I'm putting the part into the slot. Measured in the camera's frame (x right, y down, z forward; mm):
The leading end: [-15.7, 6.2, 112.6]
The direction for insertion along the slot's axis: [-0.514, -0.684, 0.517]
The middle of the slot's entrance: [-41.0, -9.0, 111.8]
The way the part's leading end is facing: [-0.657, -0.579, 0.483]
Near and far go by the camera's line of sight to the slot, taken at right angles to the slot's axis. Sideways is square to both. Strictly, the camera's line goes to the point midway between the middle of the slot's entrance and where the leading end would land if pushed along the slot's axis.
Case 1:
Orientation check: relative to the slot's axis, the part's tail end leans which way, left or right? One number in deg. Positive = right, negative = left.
10
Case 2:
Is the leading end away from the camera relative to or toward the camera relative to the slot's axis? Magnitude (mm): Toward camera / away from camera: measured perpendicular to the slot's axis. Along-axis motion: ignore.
11.7 mm away
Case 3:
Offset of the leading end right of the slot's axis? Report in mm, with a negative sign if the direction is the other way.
14.4
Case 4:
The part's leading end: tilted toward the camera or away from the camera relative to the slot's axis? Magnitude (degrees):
1 degree away
